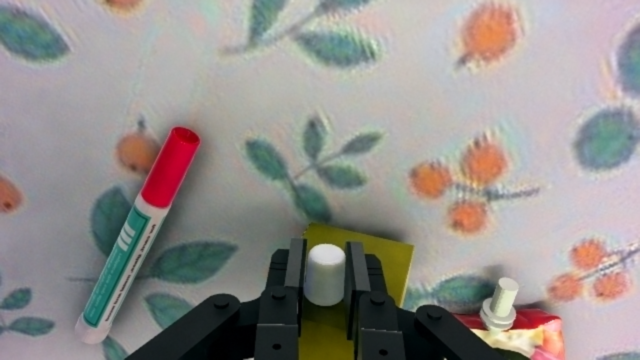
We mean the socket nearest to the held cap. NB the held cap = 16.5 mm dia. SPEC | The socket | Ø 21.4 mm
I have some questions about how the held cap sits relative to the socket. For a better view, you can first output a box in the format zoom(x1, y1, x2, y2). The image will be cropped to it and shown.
zoom(240, 210, 370, 340)
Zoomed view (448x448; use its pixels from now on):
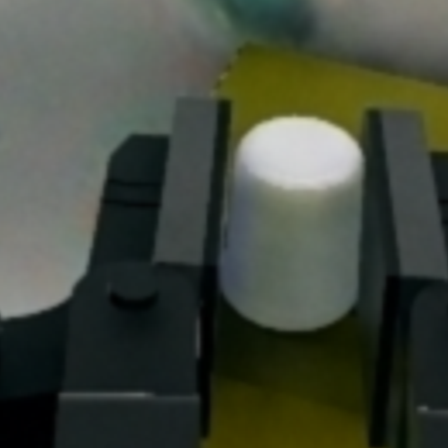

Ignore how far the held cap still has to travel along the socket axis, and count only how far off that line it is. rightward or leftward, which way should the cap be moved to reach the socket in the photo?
rightward

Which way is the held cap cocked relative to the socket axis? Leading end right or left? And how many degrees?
1 degree right

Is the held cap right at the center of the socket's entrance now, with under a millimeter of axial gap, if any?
No

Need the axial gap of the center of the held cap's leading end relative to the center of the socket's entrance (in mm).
3.1

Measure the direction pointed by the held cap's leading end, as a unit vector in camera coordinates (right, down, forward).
[-0.05, 0.87, 0.50]

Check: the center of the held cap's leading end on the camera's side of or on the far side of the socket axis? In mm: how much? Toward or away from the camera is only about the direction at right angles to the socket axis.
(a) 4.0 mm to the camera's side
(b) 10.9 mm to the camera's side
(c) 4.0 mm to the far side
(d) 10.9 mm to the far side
a

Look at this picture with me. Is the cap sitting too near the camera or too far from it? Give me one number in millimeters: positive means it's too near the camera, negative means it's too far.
+4.0 mm

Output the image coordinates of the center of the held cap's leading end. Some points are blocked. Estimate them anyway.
(290, 282)

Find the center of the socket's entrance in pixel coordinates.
(308, 282)

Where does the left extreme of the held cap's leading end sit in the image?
(221, 275)

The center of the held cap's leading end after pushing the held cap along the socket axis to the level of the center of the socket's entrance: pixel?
(288, 302)

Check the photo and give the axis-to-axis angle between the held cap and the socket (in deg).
2
